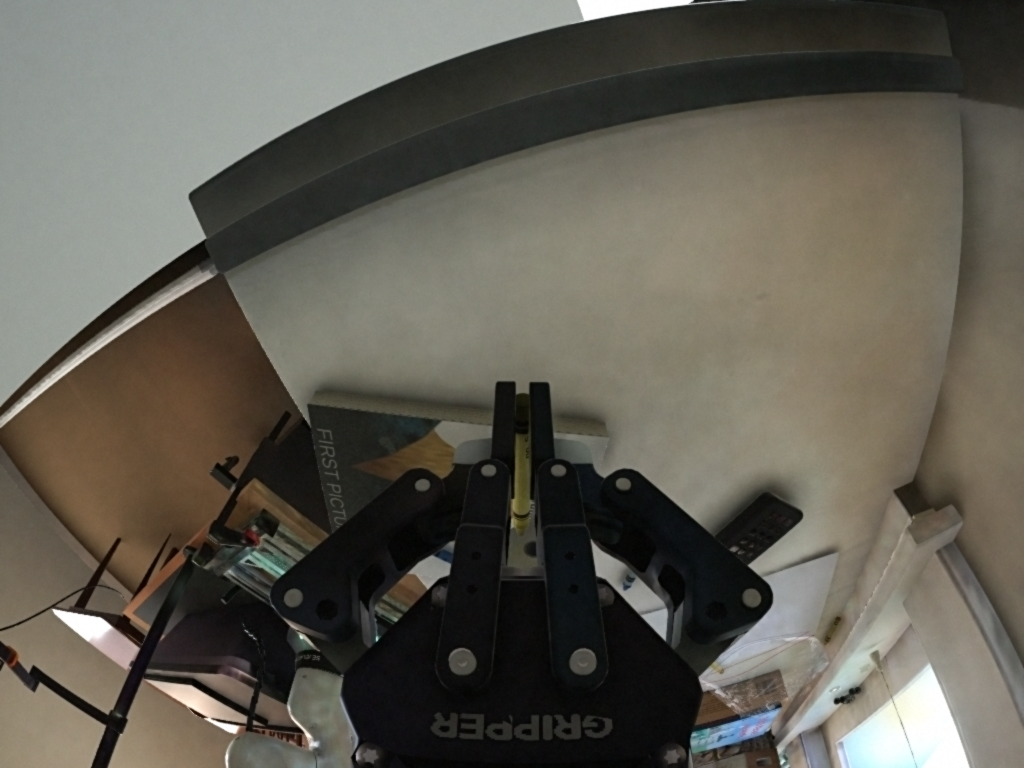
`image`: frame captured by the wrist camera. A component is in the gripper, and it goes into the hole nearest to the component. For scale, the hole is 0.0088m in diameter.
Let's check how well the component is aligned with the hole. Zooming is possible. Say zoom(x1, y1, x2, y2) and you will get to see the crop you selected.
zoom(470, 480, 570, 580)
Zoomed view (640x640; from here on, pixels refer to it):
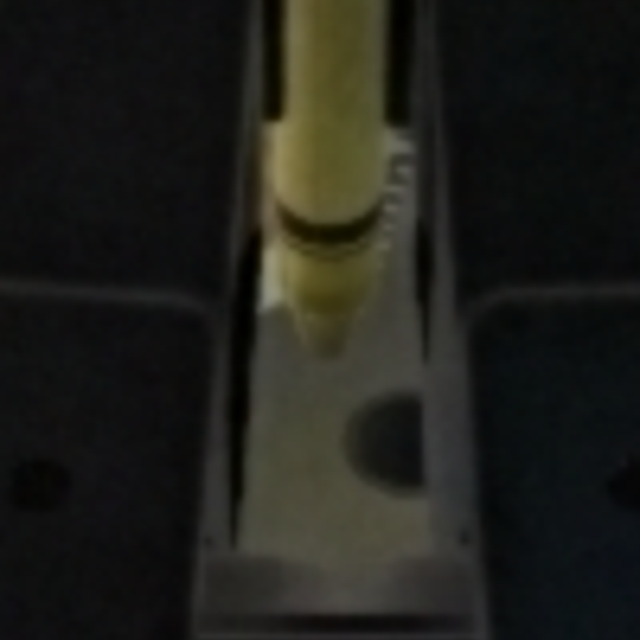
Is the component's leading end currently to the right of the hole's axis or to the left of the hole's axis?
Left
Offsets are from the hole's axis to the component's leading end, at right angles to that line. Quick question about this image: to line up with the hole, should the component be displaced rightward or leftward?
It should be displaced rightward.
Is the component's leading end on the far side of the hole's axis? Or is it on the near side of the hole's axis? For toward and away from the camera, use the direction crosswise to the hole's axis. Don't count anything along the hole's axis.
Far side
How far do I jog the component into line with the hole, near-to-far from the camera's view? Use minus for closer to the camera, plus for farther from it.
-7 mm
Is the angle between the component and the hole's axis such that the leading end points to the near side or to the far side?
Far side
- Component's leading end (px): (326, 348)
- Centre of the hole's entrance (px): (412, 442)
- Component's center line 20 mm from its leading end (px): (328, 206)
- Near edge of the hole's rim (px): (410, 487)
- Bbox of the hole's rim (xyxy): [355, 399, 468, 487]
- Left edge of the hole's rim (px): (355, 440)
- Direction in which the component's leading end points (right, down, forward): [0.01, 0.77, 0.63]
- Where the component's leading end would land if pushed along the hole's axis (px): (325, 372)
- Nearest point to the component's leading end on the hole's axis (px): (413, 419)
